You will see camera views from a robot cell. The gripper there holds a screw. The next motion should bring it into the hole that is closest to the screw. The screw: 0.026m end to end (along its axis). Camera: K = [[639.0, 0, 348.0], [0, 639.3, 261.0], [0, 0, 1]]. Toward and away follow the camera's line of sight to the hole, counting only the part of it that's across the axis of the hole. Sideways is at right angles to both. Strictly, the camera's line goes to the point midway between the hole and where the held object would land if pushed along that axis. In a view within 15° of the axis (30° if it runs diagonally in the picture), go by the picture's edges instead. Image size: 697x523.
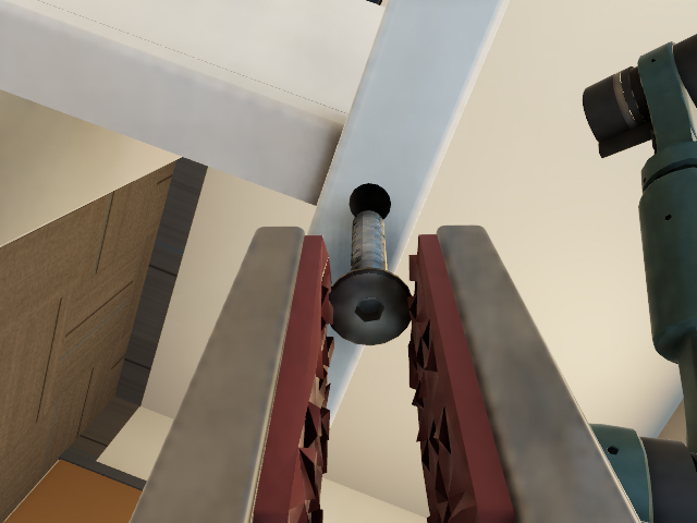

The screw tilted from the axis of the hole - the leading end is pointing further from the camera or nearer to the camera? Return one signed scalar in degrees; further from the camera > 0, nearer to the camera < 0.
-1
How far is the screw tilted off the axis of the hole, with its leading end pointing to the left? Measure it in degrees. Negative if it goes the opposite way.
8
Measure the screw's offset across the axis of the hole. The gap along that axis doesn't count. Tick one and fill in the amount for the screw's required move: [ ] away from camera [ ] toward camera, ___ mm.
Toward camera, 2.9 mm
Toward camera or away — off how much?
2.9 mm away from the camera.
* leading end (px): (368, 223)
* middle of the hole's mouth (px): (369, 203)
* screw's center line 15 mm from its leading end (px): (368, 267)
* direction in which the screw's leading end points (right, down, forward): [0.02, -0.44, 0.90]
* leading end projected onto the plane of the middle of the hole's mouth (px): (368, 222)
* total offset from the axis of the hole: 3.0 mm
